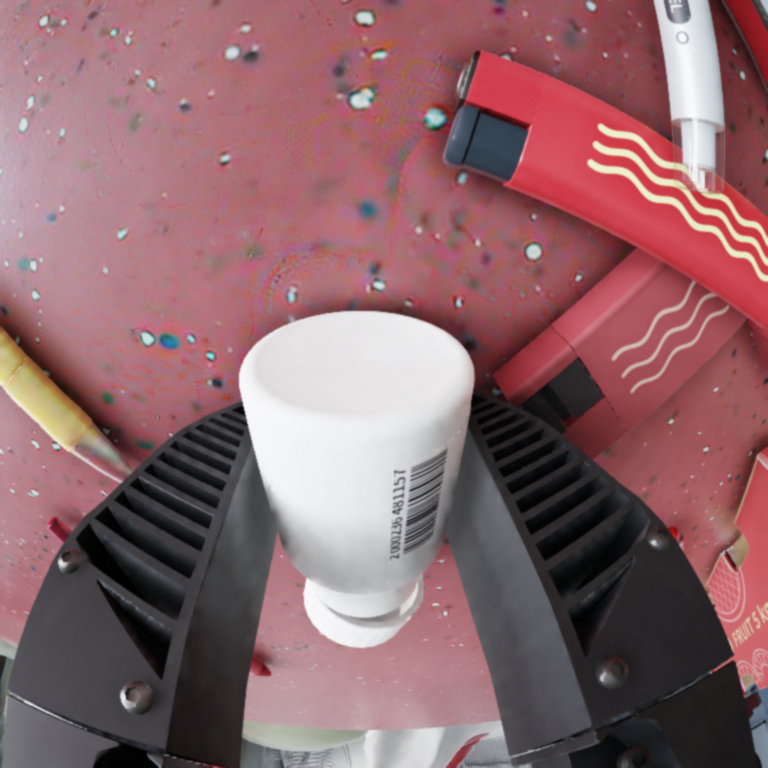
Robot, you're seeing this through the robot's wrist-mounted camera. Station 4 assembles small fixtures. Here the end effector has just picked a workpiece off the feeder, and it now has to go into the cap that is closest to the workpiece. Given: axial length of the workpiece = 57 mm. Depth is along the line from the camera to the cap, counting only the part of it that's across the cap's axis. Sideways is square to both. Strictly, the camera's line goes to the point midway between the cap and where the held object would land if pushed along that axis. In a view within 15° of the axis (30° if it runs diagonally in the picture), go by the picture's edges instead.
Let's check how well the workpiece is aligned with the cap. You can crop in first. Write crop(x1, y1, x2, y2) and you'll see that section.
crop(120, 270, 570, 720)
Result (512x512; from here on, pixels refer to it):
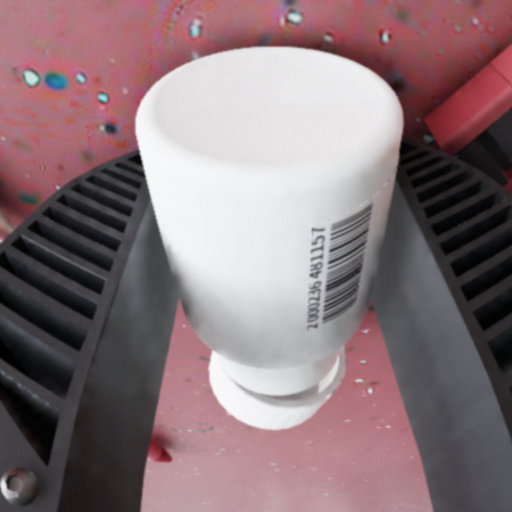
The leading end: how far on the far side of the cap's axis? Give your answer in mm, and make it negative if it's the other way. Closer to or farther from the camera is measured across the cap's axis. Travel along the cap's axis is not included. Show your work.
Leading end at (277, 339), cap at (283, 348)
Gap along the axis ≈ 6.9 mm
Pushed straight in, it lands at (270, 355)
Its miss has a component of 11.9 px to the near side
Scale that way ≈ 3.65 px/mm
Offset = 11.9 / 3.65 = 3.3 mm
=> -3.3
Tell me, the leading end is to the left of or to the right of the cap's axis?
left
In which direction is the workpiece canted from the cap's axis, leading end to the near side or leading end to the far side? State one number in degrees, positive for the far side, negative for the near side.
7
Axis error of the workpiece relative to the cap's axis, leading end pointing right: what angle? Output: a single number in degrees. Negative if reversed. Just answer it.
14
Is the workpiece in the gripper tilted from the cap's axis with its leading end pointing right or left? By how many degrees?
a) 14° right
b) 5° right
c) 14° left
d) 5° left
a
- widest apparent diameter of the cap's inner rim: 117 px
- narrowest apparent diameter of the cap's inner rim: 94 px
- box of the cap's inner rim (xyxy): [224, 301, 338, 400]
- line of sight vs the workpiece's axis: 31°
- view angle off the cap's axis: 34°
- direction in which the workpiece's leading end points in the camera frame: [-0.01, 0.84, 0.54]
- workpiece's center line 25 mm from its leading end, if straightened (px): (313, 265)
